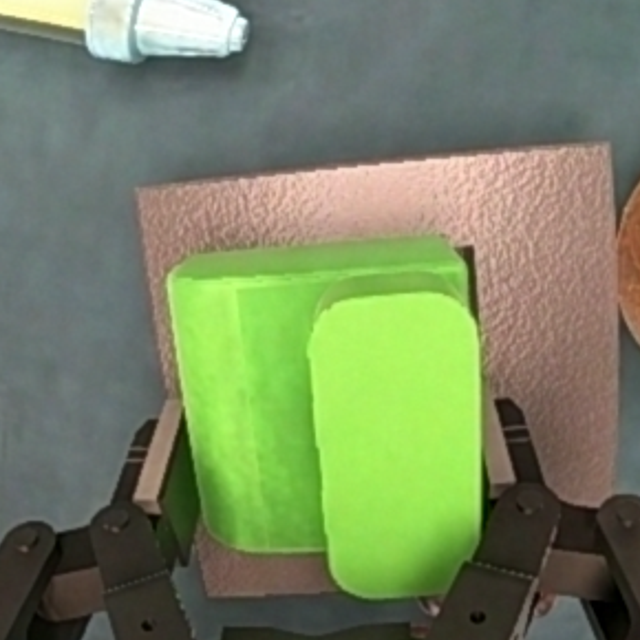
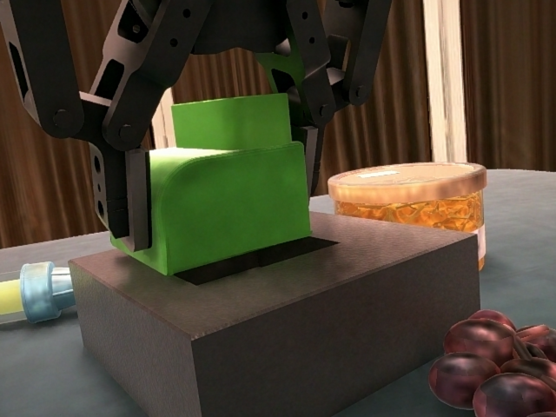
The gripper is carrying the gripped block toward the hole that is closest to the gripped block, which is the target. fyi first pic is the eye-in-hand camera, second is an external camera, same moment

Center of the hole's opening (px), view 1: (359, 379)
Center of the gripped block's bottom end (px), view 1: (327, 365)
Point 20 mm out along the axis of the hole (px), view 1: (359, 405)
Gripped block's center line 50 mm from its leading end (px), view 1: (313, 451)
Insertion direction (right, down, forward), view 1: [0.06, -0.16, 0.98]
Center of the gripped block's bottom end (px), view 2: (208, 240)
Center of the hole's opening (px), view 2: (232, 249)
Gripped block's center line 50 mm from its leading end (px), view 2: (192, 119)
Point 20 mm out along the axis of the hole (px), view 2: (226, 203)
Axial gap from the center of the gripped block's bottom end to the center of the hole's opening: 5 mm
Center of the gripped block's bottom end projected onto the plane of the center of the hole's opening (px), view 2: (209, 252)
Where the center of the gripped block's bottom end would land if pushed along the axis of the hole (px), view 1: (328, 360)

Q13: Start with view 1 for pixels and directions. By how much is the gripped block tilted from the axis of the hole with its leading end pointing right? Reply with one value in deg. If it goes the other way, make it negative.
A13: 0

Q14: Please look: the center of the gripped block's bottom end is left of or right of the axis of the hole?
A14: Left

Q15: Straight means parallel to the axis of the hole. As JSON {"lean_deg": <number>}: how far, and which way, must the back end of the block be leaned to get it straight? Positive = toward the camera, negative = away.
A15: {"lean_deg": 2}

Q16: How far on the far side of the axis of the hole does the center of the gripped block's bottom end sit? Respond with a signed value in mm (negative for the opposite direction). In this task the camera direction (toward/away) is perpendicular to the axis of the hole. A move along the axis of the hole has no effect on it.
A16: -4

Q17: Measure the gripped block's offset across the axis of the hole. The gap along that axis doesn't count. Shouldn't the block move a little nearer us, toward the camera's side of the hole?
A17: No

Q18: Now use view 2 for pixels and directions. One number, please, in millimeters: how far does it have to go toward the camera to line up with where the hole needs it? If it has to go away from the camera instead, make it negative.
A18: +2 mm

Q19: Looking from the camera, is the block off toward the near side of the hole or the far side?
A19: Far side

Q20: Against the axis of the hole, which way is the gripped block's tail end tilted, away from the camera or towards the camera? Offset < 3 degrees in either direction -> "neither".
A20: neither

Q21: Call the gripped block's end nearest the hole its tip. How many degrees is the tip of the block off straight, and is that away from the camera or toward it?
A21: 2°, away from the camera
